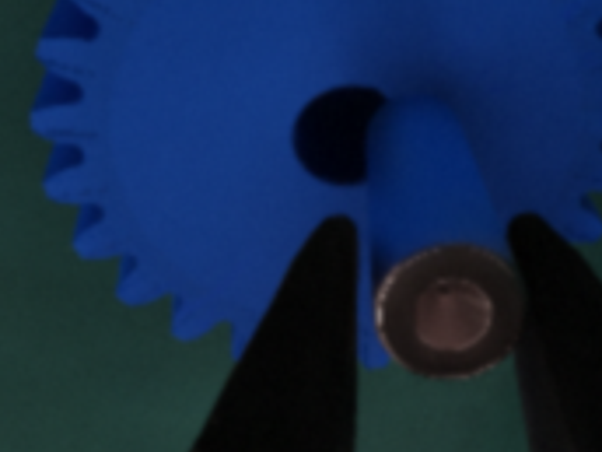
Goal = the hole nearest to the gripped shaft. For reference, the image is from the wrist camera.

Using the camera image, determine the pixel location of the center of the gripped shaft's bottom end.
x=414, y=139
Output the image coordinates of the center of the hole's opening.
x=350, y=136
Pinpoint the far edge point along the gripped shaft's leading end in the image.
x=424, y=184
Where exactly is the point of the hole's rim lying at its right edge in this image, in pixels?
x=402, y=123
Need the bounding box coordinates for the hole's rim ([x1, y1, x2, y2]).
[296, 89, 403, 182]
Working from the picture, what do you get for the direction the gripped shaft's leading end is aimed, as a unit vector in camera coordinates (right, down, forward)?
[-0.09, -0.21, 0.97]
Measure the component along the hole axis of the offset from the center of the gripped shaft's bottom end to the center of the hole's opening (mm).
3.4
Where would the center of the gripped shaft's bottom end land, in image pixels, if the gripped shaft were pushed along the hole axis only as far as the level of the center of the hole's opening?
x=409, y=126
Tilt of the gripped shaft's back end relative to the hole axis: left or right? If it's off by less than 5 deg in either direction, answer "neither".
neither
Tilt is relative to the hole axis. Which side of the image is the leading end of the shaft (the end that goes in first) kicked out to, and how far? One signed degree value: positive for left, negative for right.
-2.4°
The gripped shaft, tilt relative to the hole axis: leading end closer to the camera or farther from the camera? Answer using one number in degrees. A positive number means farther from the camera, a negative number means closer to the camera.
15.4
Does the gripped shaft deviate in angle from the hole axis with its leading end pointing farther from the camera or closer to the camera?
farther
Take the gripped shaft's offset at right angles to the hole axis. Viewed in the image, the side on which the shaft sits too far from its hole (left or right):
Right
